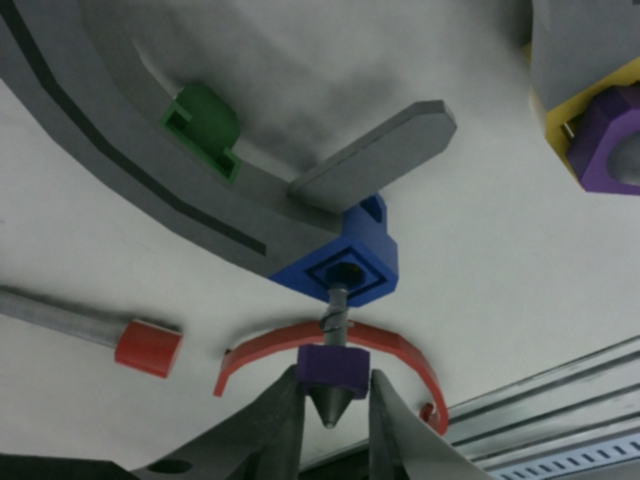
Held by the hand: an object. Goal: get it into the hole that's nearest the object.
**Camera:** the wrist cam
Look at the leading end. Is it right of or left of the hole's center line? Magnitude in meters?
0.0019 m left
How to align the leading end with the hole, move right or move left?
Right
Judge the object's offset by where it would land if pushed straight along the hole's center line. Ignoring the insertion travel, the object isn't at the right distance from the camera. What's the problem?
It's too far from the camera.
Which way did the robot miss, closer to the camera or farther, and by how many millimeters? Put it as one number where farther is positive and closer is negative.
+2.5 mm
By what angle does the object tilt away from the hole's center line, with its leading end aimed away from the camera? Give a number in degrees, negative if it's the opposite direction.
-17.1
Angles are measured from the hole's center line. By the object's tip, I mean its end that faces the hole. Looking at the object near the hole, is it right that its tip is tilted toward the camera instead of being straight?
Yes
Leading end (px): [338, 285]
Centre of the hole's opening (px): [345, 276]
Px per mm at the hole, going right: 3.0
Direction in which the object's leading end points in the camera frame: [0.08, -0.87, 0.48]
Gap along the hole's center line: 0.0019 m
